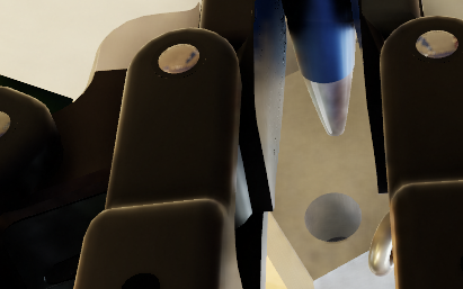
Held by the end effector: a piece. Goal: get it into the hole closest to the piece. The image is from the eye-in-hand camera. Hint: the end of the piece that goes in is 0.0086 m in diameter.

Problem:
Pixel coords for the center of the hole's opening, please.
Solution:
x=333, y=216

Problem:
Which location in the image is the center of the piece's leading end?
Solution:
x=335, y=131

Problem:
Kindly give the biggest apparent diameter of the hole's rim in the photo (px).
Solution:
57 px

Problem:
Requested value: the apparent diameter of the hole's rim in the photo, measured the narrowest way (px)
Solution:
49 px

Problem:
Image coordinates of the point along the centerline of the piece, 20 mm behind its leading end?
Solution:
x=323, y=40

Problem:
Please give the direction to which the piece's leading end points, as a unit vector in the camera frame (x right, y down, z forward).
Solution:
[0.09, 0.72, 0.69]

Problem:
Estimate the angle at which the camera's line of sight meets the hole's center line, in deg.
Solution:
32 degrees

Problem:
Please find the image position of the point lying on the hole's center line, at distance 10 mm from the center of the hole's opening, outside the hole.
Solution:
x=328, y=185

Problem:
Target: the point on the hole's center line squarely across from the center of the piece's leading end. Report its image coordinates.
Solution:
x=322, y=150

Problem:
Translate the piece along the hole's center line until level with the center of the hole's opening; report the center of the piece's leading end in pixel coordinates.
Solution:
x=345, y=198

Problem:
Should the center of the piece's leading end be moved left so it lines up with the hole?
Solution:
yes

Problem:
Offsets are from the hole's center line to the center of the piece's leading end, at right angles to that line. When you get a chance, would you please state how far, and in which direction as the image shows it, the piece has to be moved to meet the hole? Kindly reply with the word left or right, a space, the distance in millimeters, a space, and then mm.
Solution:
left 2.6 mm

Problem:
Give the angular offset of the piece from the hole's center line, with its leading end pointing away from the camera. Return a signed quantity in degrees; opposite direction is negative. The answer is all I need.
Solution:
-6

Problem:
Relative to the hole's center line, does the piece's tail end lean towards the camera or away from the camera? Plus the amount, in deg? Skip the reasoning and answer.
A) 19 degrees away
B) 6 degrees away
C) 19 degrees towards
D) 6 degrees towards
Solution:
B

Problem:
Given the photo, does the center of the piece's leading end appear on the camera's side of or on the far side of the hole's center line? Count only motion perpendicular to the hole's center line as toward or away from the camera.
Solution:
far side

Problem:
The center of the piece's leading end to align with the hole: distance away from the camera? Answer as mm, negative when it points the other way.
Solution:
-3.5

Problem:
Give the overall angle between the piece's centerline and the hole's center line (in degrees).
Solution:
6 degrees
